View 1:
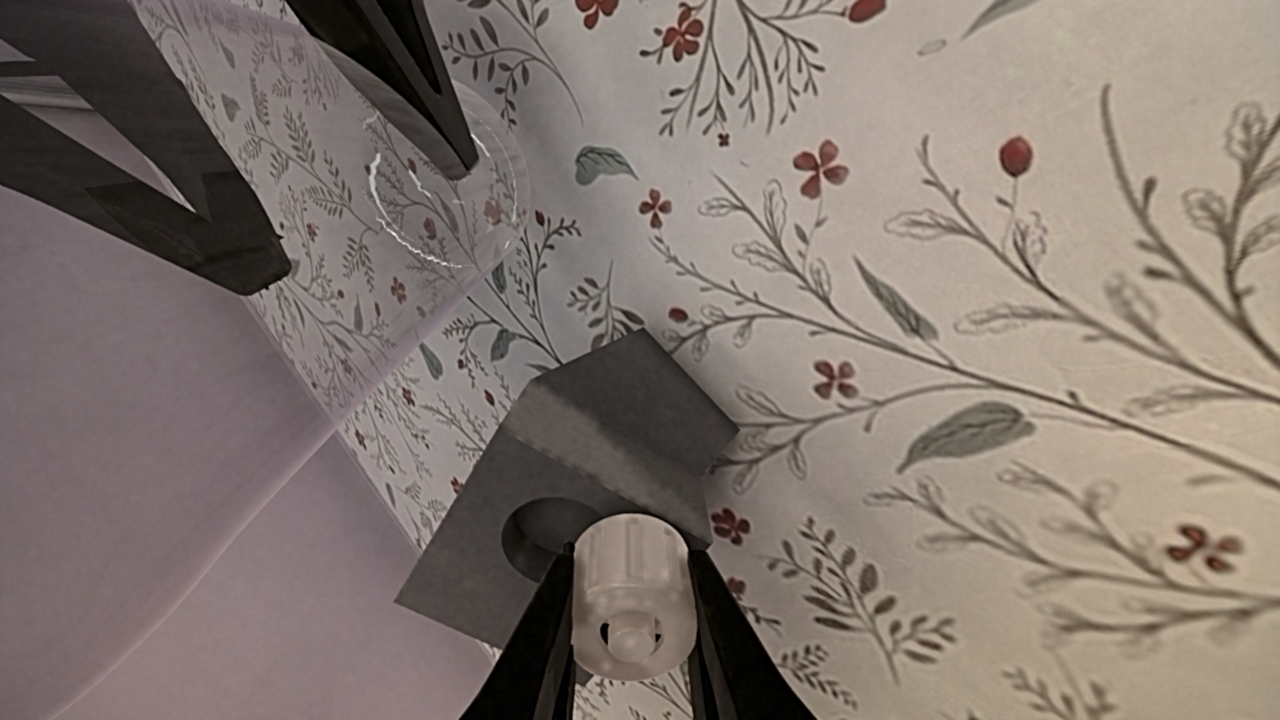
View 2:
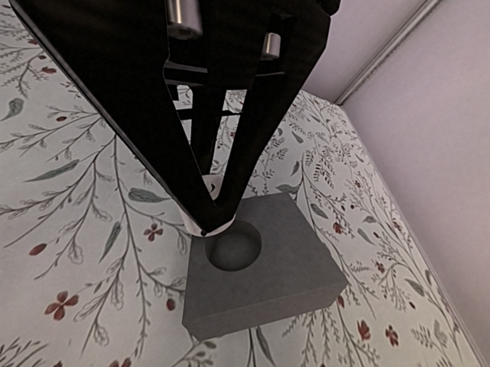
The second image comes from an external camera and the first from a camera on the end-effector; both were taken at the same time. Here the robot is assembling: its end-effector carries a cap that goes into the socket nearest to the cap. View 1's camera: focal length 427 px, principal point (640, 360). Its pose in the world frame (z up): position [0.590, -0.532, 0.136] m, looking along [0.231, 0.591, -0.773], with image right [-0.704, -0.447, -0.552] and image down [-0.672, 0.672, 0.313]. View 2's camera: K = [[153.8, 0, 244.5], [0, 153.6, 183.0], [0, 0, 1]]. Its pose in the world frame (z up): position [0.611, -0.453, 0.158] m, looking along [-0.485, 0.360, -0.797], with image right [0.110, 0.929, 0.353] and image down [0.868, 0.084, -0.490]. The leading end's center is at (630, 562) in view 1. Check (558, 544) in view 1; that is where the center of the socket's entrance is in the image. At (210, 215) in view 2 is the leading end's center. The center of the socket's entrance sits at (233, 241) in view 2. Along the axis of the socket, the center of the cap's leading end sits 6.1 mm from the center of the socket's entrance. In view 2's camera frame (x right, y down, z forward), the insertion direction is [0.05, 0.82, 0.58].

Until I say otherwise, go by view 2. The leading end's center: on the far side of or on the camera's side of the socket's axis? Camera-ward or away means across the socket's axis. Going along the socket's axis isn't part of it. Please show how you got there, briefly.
View 2: leading end at (210, 215), socket at (233, 241)
View 1: leading end at (630, 562), socket at (558, 544)
Let g be the gap along the axis, d the offset away from view 2's camera, and s the offset to the right in view 2
s ≈ -8.8 mm
In view 2 it looks 16.1 mm out along the axis: 0.57 g + 0.82 d + 0.08 s = 16.1
In view 1 it looks 17.7 mm across the axis (right is positive): 0.98 d - 0.2 s = 17.7
Solving: g = 6.1 mm, d = 16.3 mm
Answer: Far side
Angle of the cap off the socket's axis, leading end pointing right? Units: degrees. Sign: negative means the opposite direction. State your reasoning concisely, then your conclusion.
Leading end at (210, 215)
10 mm back along its center line: (206, 201)
If it were straight, that would be at (207, 202)
The difference has a component of 0.9 px left
At about 1.98 px/mm, that's 0.9 / 1.98 = 0.5 mm
Its rear end leans asin(0.5 / 10) = 3° that way, so its leading end points right
Answer: 3
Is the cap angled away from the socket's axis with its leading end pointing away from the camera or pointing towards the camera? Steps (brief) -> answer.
If it were straight, the cap would be seen about 45° from end-on
It's seen about 48° from end-on
Its rear end leans 48 - 45 = 3° away from the camera, so its leading end points towards the camera
Answer: Towards
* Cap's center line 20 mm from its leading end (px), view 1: (631, 641)
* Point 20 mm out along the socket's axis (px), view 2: (229, 214)
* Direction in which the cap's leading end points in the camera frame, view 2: [0.10, 0.83, 0.55]
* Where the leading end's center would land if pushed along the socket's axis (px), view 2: (212, 222)
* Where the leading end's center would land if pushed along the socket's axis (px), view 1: (631, 543)
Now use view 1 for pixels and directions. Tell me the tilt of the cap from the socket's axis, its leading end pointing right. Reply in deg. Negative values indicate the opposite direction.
-3
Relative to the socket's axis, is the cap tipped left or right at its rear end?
Right
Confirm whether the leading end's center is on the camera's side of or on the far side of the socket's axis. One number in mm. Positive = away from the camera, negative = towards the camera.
-3.4
